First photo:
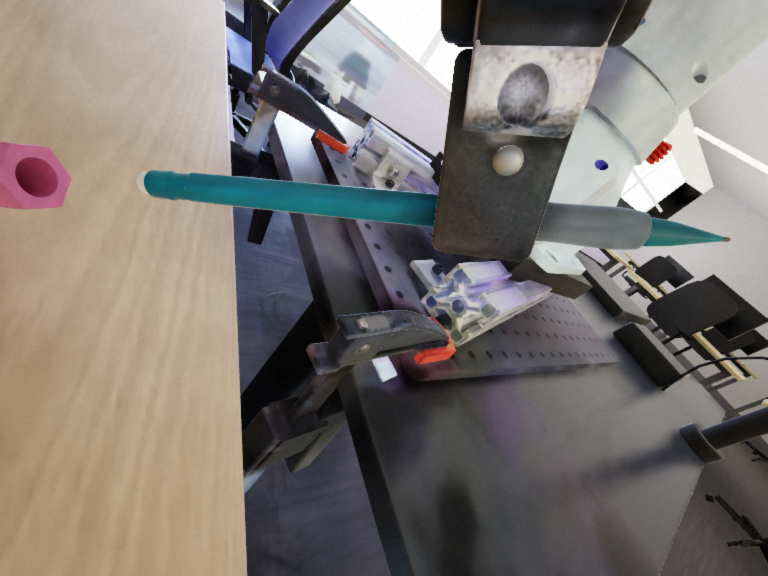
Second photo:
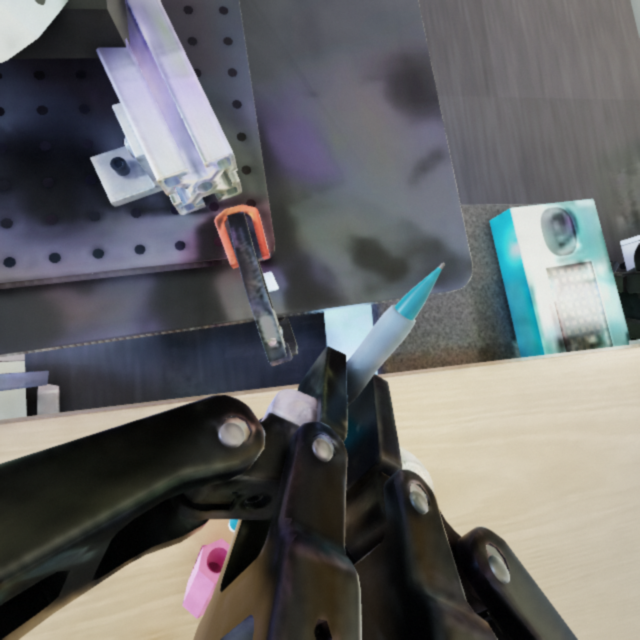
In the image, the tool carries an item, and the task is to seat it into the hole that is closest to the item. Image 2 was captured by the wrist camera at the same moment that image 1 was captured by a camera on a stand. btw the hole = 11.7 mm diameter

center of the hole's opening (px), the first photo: (37, 177)
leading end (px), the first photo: (145, 183)
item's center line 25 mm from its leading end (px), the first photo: (219, 190)
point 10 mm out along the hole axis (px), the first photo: (69, 180)
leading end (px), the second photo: (234, 525)
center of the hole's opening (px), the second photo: (218, 559)
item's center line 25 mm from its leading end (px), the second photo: (255, 499)
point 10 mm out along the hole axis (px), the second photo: (223, 549)
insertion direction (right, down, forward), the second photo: [-0.39, 0.84, 0.39]
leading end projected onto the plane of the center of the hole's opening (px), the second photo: (216, 562)
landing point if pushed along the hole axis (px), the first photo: (35, 172)

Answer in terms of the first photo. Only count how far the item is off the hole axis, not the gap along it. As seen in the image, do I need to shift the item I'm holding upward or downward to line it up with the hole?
downward

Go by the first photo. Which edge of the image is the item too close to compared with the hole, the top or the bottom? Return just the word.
top

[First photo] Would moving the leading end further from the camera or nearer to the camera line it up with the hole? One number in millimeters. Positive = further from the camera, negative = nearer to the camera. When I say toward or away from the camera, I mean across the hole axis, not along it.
0.3

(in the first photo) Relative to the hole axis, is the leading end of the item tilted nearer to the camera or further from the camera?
further

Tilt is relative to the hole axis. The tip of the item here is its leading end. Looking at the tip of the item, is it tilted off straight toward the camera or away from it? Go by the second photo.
Away
